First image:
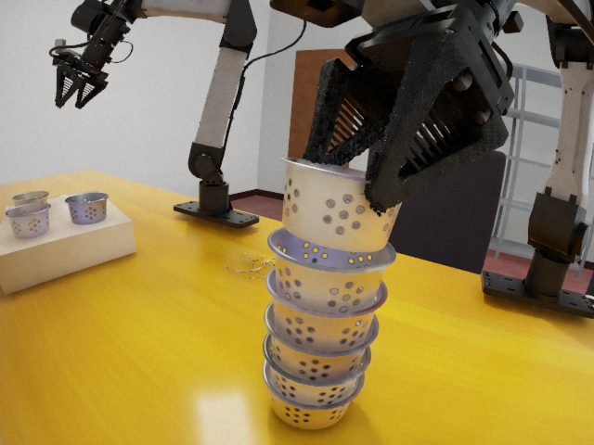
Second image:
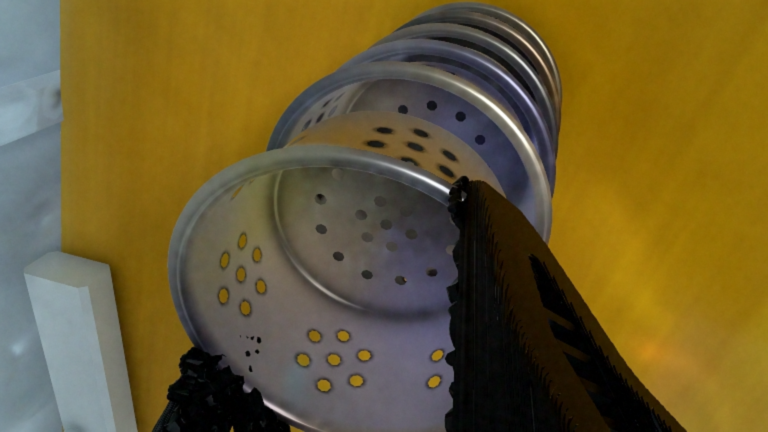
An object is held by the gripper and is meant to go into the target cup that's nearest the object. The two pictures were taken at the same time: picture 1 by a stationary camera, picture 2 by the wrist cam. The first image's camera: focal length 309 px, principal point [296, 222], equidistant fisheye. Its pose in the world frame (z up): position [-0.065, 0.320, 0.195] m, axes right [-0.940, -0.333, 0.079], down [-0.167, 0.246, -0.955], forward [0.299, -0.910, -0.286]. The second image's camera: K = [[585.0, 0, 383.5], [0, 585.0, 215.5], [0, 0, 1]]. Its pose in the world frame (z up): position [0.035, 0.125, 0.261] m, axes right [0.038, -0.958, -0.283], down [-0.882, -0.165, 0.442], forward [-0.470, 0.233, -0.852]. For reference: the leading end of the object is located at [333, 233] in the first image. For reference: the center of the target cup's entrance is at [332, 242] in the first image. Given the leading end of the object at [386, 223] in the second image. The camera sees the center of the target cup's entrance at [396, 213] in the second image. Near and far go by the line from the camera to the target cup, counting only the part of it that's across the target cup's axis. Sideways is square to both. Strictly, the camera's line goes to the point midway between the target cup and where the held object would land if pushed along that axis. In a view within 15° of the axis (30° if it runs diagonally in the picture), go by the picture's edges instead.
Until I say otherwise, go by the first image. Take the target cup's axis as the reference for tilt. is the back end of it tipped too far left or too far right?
right
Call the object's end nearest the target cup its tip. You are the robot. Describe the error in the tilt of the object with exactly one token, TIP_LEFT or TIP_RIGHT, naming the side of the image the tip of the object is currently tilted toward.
TIP_LEFT
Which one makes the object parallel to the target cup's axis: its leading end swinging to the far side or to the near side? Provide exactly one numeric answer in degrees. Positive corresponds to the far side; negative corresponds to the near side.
3
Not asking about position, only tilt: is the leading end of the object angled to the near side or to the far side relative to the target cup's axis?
Near side
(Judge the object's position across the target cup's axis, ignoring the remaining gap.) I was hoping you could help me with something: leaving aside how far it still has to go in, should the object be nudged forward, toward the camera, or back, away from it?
back
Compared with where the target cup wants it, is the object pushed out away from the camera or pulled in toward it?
Pulled in
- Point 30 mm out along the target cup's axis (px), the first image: [338, 190]
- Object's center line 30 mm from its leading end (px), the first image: [345, 181]
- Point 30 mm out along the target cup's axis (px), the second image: [358, 277]
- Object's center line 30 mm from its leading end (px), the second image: [354, 304]
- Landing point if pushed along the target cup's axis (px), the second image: [392, 213]
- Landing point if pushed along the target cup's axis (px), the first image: [332, 242]
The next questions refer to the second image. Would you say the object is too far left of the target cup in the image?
Yes
